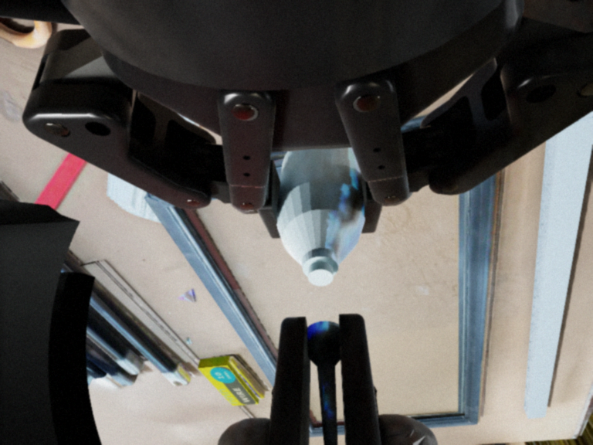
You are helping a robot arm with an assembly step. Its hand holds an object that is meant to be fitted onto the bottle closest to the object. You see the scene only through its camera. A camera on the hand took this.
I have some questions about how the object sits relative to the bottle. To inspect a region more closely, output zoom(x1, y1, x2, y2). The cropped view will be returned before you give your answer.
zoom(250, 175, 520, 445)
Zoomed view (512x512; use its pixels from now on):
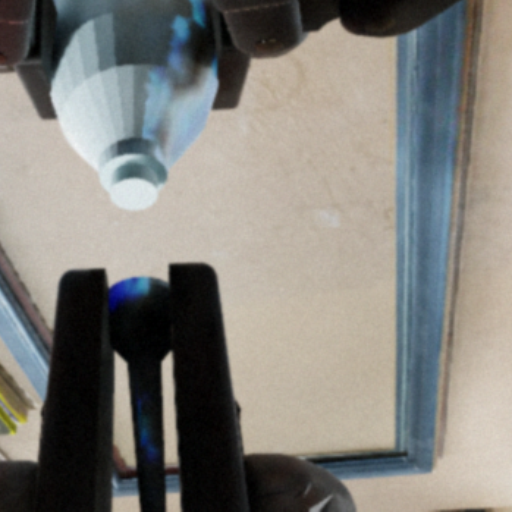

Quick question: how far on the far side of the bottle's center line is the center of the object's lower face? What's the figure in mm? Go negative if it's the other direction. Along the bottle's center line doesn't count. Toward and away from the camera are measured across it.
-3.8

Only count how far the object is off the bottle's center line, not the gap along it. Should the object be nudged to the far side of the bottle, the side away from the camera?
Yes

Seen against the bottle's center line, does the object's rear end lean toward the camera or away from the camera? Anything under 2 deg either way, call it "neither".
Toward

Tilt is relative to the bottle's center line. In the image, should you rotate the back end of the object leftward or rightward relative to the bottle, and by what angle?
Leftward, 2°

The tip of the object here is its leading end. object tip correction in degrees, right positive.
2
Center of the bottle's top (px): [133, 194]
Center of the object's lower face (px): [140, 305]
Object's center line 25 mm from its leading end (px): [152, 469]
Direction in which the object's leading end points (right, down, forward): [0.01, -0.56, 0.83]
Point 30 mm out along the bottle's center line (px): [135, 343]
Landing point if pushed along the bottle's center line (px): [138, 180]
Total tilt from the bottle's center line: 7 deg
